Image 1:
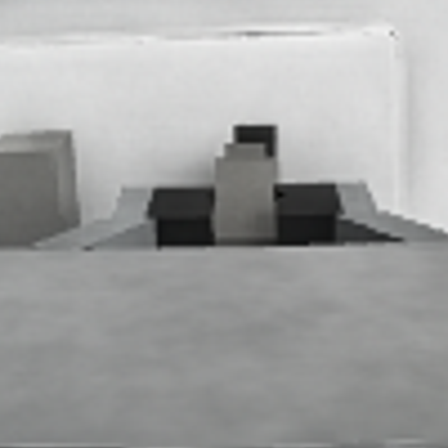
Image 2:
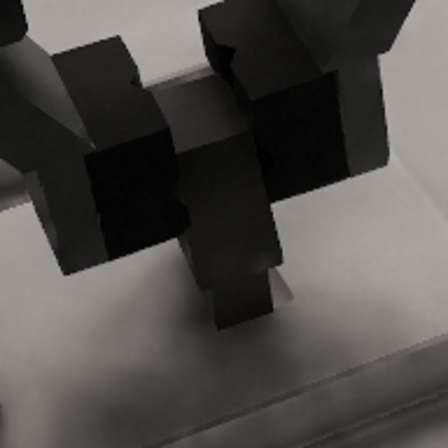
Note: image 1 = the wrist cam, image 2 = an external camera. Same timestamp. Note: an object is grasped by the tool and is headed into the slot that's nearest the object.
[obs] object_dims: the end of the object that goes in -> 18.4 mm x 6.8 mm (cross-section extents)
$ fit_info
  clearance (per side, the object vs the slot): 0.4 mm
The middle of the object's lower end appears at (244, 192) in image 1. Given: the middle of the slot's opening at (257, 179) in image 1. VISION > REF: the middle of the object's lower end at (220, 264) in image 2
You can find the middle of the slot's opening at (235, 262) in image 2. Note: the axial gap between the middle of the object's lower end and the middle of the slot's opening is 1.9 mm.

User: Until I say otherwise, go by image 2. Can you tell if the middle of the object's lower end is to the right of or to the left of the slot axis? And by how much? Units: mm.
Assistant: Left, 1.8 mm

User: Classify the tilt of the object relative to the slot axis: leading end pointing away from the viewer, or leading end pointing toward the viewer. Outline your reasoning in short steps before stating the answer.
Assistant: Leading end at (220, 264)
20 mm back along its center line: (201, 148)
If it were straight, that would be at (191, 128)
The difference has a component of 19.2 px toward the viewer
At about 5.34 px/mm, that's 19.2 / 5.34 = 3.6 mm
Its back end leans asin(3.6 / 20) = 10° that way, so its leading end points away from the viewer
=> Away

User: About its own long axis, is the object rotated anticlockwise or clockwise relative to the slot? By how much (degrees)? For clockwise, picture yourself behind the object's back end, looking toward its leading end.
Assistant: Clockwise, 3 degrees

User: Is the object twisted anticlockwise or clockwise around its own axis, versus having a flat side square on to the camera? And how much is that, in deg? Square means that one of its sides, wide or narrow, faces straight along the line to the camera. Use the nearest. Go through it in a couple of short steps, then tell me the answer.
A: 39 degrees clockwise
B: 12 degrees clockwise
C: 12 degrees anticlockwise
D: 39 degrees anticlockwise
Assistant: Across its leading end, its midline runs from (192, 273) to (247, 255)
Square to the camera, that would run from (191, 269) to (249, 259)
So it's rolled about 12° anticlockwise
=> C

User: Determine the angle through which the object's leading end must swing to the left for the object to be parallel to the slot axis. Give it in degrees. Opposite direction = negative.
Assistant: -2

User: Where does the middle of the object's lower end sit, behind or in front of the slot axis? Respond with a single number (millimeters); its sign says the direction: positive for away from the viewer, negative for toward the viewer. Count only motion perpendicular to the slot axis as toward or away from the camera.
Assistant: -2.2
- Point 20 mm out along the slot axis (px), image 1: (260, 211)
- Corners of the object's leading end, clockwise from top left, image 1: (225, 143), (265, 143), (263, 239), (225, 238)
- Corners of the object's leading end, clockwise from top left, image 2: (169, 218), (222, 201), (274, 312), (217, 330)
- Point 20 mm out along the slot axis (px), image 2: (208, 127)
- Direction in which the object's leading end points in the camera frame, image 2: [0.06, 0.66, 0.75]
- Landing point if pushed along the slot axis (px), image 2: (223, 276)
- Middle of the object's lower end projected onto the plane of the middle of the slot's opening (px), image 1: (244, 189)

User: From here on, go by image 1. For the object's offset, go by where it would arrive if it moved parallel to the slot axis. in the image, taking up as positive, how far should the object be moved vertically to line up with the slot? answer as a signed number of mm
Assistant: +1.8 mm
